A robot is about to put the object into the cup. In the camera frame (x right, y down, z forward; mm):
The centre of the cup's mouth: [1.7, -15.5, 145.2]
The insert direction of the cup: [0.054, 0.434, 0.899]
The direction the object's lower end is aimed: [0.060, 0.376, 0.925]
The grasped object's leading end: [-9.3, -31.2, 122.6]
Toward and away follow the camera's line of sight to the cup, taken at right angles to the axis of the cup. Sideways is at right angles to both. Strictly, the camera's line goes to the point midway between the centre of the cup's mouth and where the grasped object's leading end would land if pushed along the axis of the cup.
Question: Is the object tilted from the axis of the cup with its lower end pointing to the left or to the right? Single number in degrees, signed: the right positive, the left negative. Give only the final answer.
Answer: 0.8

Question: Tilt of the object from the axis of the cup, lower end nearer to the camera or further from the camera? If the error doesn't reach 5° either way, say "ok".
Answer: ok

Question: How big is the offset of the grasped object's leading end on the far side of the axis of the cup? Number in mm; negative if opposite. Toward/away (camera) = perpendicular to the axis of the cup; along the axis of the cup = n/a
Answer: 5.5

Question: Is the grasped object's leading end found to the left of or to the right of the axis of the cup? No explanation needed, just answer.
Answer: left
